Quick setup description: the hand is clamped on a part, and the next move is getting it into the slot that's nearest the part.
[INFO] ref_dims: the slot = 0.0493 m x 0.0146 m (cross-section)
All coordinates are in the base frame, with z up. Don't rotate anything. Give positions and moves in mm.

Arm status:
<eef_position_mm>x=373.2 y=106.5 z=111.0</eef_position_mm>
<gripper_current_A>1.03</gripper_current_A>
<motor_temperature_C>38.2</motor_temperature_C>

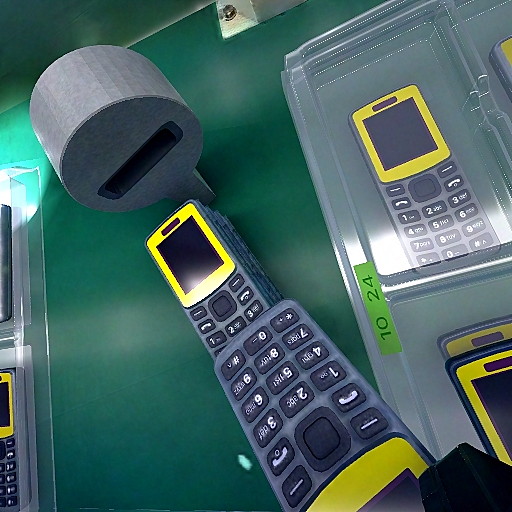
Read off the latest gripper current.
1.03 A
